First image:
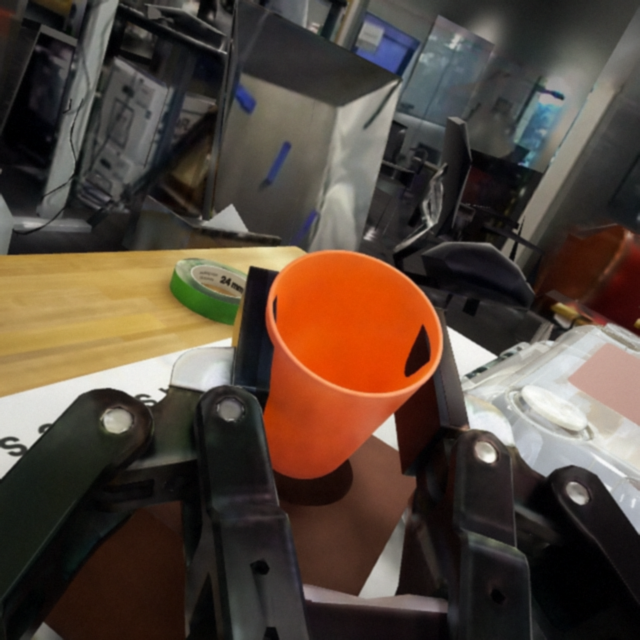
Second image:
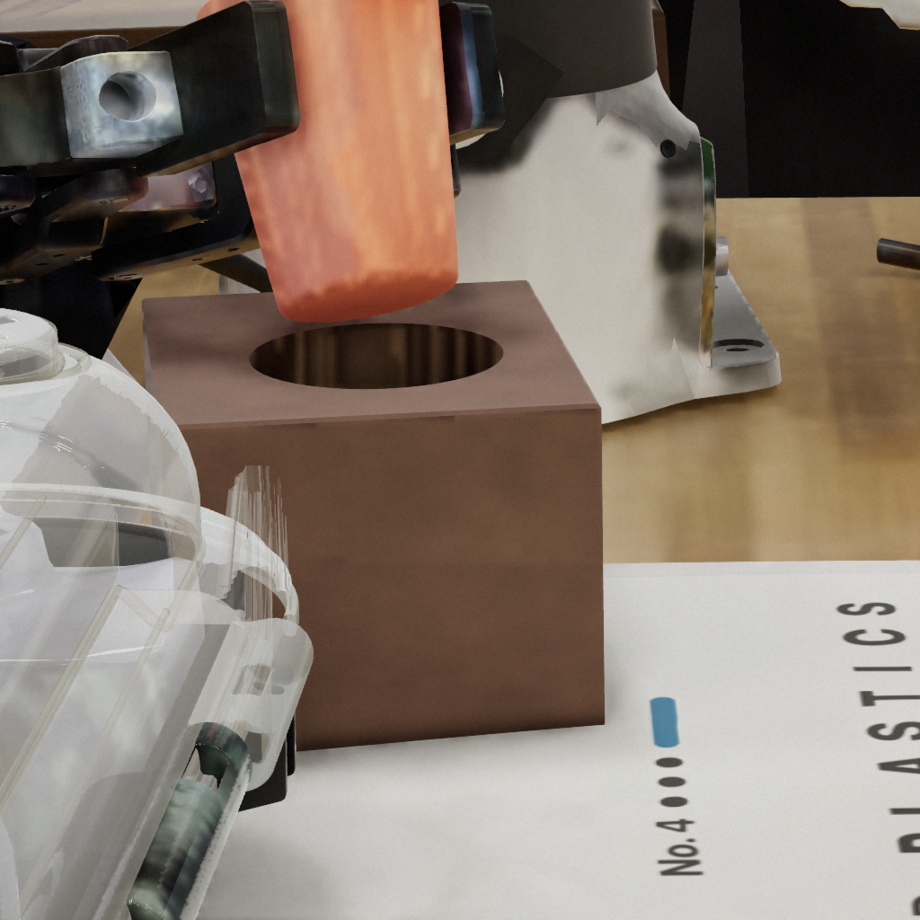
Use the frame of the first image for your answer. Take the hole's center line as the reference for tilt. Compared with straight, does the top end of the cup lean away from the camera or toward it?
toward

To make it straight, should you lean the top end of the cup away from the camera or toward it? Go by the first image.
away

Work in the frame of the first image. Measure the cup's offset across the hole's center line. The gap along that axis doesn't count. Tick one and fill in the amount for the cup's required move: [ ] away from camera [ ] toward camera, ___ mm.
Away from camera, 0.7 mm

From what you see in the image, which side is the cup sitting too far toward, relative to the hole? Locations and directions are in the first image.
The right
